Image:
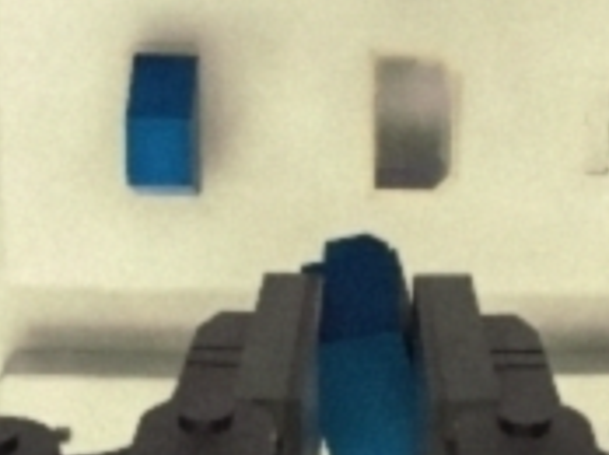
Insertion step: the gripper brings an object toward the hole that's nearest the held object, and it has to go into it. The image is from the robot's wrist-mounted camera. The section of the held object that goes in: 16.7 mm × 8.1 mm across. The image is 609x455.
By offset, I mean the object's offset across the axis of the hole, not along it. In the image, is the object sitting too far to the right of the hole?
No
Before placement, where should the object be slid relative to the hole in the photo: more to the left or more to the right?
It should be slid more to the right.
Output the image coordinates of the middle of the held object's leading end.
[369, 288]
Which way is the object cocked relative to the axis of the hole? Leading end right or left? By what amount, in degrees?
right, 7.1°
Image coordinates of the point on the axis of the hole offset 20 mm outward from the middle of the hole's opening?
[428, 158]
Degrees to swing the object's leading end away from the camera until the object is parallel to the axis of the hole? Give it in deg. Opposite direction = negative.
12.1
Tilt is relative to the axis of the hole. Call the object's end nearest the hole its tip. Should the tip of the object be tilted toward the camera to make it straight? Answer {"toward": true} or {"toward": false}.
{"toward": false}
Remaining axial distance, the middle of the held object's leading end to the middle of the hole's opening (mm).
Hard to tell from nearly end-on: probably 25 to 46 mm. A side view would help.
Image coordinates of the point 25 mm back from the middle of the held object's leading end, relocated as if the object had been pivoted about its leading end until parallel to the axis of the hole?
[383, 364]
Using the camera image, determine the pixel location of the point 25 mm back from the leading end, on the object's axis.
[368, 408]
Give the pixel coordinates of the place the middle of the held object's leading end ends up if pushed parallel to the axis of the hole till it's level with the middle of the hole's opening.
[356, 221]
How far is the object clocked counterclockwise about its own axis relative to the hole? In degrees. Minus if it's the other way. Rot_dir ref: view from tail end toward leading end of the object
14.4
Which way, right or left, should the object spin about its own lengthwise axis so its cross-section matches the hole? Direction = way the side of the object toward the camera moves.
right
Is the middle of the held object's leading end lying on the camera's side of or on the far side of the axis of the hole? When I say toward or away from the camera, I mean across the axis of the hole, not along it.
far side
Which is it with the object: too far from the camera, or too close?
Too far from the camera, 12 mm.
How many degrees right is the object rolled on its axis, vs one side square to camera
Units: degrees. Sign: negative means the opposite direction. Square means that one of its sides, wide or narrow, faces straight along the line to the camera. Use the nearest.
-13.4
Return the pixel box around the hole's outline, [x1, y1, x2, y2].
[375, 57, 452, 189]
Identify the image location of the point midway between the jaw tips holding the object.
[366, 373]
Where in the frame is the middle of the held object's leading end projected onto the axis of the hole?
[435, 176]
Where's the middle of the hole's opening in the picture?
[413, 124]
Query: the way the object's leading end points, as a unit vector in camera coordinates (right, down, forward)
[0.01, -0.45, 0.89]
